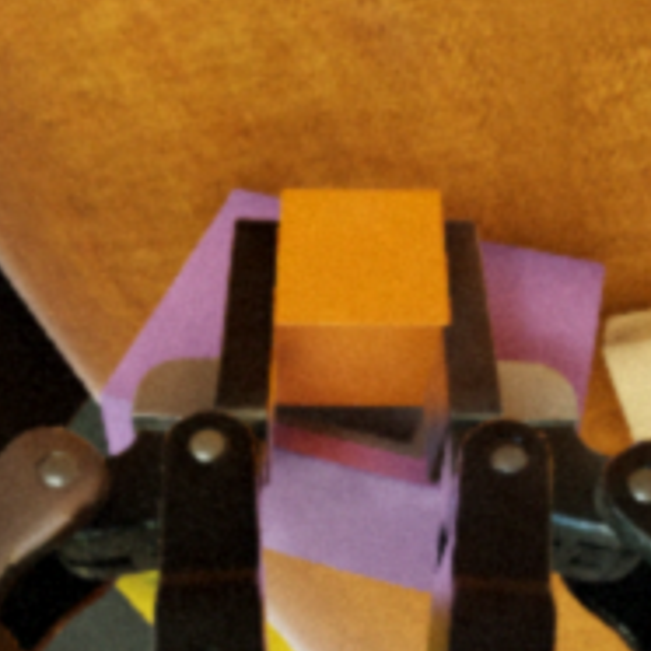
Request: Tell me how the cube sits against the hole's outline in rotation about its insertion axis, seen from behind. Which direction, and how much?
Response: Counterclockwise, 17 degrees
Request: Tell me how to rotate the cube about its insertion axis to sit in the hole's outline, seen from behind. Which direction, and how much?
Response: Clockwise, 17 degrees
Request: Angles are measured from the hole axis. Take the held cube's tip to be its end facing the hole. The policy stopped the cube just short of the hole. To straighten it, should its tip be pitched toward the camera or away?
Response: Its tip should be pitched toward the camera.
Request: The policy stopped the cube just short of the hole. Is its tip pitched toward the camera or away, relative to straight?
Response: Its tip is pitched away from the camera.
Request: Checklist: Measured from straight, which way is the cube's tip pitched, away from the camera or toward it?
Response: The tip is pitched 12° away from the camera.
